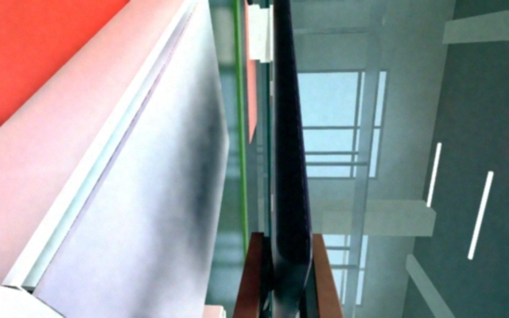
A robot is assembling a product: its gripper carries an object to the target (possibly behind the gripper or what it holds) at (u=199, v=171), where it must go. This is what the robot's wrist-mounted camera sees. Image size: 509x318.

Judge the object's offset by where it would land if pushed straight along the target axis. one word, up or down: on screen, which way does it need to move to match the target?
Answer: down

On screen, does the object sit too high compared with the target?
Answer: Yes

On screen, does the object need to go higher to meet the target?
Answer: No

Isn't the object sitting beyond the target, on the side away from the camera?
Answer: Yes

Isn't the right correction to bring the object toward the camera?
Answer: Yes
